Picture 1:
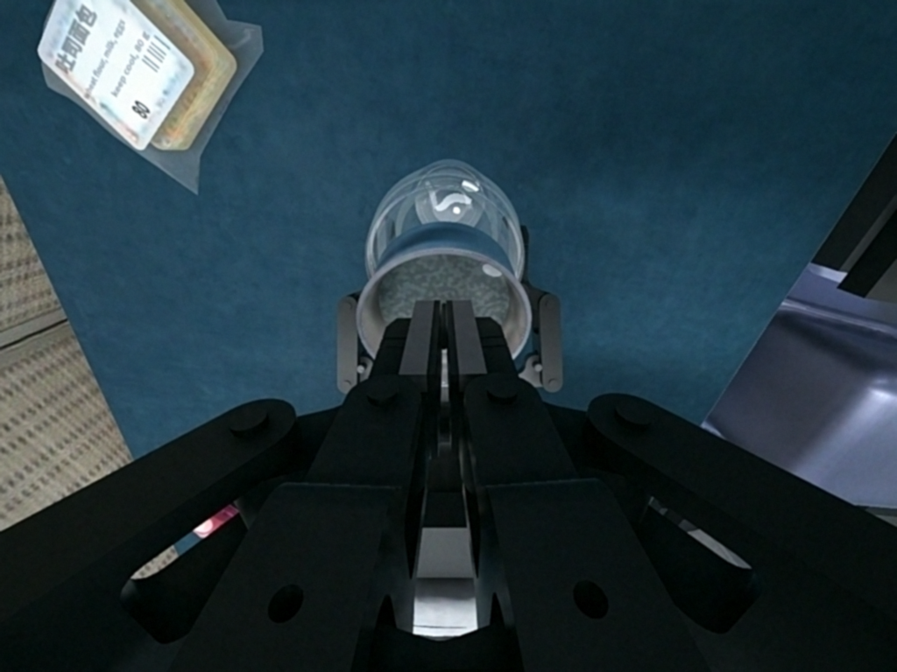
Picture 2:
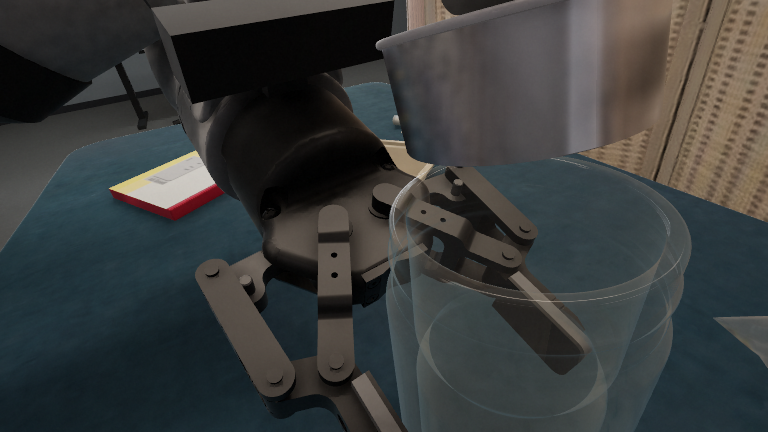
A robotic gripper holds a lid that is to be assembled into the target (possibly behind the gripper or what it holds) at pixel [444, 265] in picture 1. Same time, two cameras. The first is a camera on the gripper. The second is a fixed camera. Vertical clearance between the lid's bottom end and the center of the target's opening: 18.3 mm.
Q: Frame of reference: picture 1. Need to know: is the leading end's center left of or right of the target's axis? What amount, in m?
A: right, 0.0005 m
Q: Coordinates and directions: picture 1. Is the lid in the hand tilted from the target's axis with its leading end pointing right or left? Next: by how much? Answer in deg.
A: left, 2°
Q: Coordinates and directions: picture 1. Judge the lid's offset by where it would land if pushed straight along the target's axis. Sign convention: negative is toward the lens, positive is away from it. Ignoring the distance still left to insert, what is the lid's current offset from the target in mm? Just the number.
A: 2.8
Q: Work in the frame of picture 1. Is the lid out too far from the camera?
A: Yes
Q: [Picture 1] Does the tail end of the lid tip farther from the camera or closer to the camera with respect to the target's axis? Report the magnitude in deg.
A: farther, 11°
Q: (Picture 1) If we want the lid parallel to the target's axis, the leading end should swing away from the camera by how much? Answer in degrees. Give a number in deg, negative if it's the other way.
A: +11
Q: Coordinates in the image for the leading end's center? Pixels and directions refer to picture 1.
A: [444, 289]
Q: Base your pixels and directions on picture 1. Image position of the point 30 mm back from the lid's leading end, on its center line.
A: [444, 348]
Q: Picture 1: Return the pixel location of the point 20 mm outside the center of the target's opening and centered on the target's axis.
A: [443, 283]
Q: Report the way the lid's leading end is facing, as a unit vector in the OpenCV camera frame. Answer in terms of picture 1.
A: [-0.01, -0.65, 0.76]
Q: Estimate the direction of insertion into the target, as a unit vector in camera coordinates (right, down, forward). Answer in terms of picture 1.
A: [0.01, -0.49, 0.87]
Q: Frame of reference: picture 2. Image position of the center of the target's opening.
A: [524, 207]
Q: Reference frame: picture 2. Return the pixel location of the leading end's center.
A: [519, 126]
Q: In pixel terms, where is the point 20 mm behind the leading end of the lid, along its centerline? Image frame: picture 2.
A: [510, 20]
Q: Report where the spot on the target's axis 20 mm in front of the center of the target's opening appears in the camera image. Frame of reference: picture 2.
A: [533, 121]
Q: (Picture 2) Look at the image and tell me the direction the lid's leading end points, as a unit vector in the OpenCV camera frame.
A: [0.23, 0.90, 0.38]
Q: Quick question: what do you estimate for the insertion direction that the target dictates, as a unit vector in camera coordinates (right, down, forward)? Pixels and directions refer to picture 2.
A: [0.11, 0.84, 0.53]
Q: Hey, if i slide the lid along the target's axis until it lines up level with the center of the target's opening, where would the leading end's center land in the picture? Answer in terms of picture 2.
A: [513, 203]
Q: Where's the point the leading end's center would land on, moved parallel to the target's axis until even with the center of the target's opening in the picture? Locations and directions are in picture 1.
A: [445, 272]
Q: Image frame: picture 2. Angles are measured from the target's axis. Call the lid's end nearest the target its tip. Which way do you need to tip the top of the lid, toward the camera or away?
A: toward
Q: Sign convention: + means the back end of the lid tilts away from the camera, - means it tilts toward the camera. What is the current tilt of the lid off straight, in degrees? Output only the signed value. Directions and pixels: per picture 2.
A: +6
